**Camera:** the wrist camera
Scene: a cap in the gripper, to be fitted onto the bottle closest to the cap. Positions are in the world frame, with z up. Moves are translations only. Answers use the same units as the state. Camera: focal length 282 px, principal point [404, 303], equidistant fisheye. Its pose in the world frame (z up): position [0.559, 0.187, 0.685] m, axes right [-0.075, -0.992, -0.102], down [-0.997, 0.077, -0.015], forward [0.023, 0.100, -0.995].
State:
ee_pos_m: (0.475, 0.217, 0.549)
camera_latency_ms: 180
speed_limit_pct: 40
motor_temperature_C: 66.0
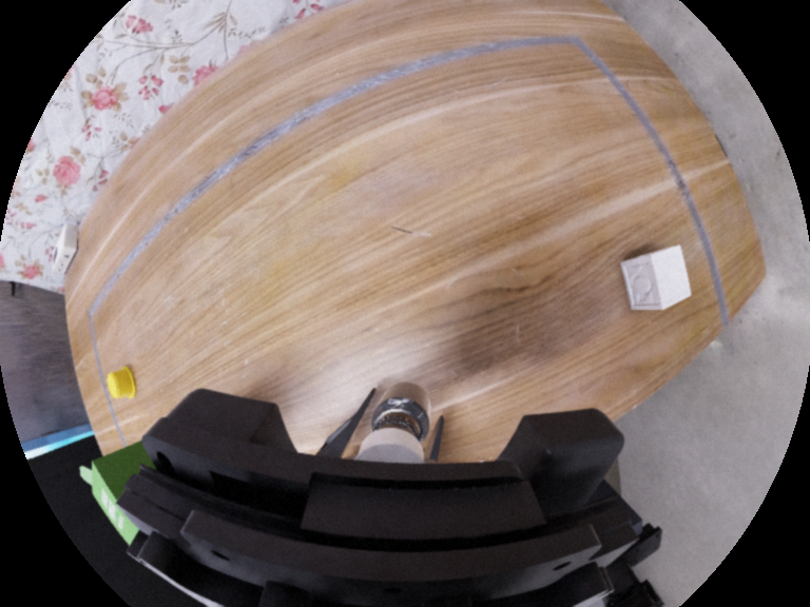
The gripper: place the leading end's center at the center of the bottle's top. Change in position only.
(-0.006, 0.003, -0.030)
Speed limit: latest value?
40%
